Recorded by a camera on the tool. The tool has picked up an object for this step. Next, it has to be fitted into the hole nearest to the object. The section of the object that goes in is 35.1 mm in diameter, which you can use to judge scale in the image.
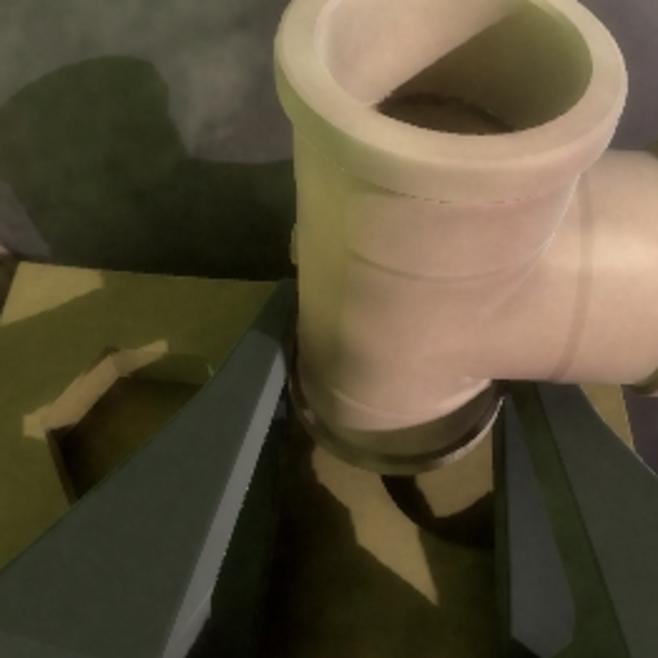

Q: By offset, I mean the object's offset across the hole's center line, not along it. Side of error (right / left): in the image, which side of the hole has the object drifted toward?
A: Left
